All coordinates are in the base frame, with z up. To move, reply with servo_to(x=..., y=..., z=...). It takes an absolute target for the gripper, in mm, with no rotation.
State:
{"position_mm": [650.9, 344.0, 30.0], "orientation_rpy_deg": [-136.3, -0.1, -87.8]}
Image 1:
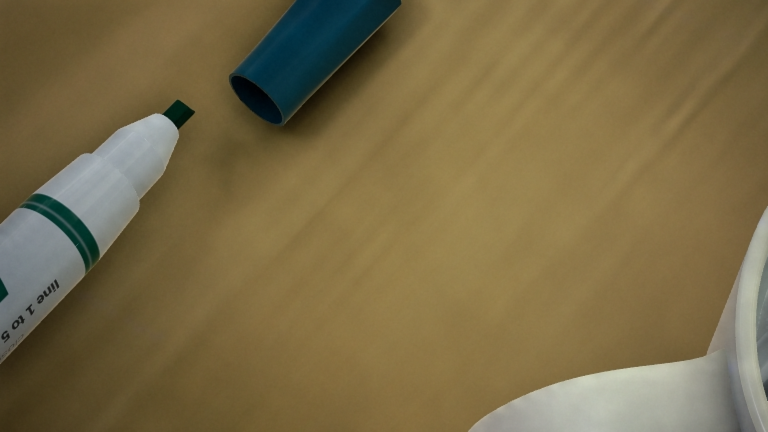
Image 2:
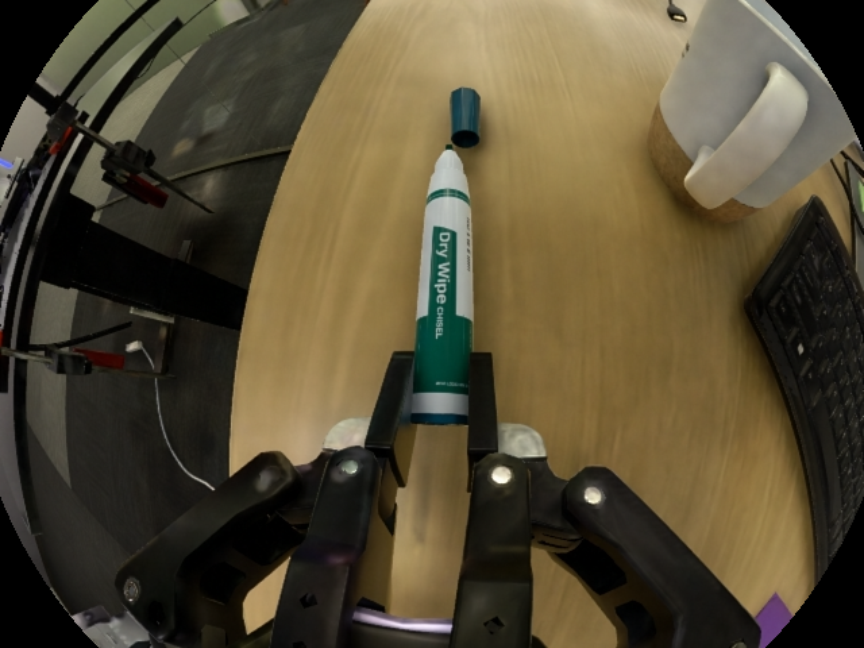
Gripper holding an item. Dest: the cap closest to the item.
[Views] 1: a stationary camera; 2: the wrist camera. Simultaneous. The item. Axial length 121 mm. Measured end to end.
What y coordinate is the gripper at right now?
344.0 mm
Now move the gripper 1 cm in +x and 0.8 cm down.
servo_to(x=660.9, y=344.0, z=22.0)
